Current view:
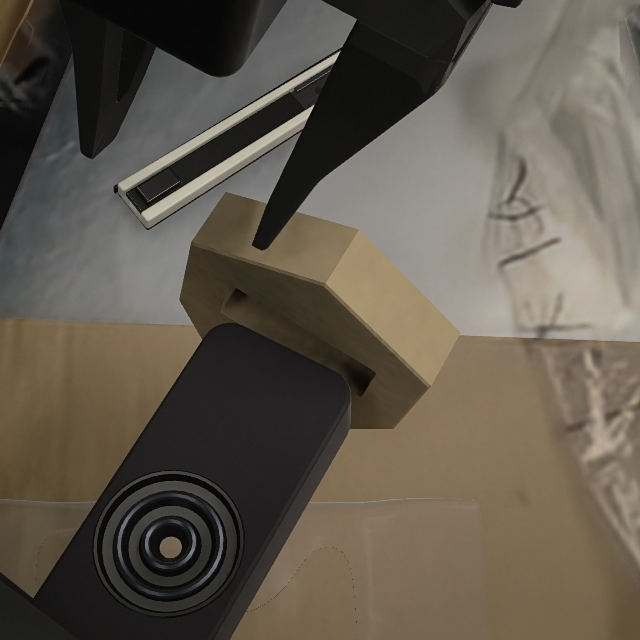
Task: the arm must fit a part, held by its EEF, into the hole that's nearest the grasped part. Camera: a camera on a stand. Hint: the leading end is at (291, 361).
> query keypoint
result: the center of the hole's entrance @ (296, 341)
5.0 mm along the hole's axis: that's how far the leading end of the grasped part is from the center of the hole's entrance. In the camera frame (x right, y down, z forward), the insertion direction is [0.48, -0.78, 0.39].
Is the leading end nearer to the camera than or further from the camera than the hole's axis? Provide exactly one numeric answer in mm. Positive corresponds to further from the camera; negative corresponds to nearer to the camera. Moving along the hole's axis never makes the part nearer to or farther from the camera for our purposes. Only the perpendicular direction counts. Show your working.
Leading end at (291, 361), hole at (296, 341)
Gap along the axis ≈ 5.0 mm
Pushed straight in, it lands at (299, 346)
Its miss has a component of 2.4 px further from the camera
Scale that way ≈ 1.31 px/mm
Offset = 2.4 / 1.31 = 1.8 mm
=> 1.8
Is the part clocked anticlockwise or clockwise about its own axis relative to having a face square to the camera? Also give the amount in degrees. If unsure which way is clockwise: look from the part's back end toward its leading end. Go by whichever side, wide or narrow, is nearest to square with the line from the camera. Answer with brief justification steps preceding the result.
Across its leading end, its midline runs from (232, 331) to (350, 390)
Square to the camera, that would run from (233, 325) to (348, 396)
So it's rolled about 14° anticlockwise
=> 14° anticlockwise
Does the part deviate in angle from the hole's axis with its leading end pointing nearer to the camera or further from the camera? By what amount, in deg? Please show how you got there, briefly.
Leading end at (291, 361)
50 mm back along its center line: (197, 511)
If it were straight, that would be at (197, 512)
The difference has a component of 1.0 px nearer to the camera
At about 0.84 px/mm, that's 1.0 / 0.84 = 1.2 mm
Its back end leans asin(1.2 / 50) = 1° that way, so its leading end points further from the camera
=> 1° further
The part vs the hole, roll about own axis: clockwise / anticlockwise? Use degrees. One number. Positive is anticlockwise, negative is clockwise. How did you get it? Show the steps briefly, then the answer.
Across its leading end, its midline runs from (232, 331) to (350, 390)
Matched to the hole, that would run from (233, 326) to (348, 395)
So it's rolled about 12° anticlockwise
=> 12
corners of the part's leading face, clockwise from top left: (230, 315), (351, 375), (349, 405), (234, 347)
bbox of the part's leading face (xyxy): [230, 315, 351, 405]
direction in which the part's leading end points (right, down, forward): [0.48, -0.78, 0.41]
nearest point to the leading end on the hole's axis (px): (287, 356)
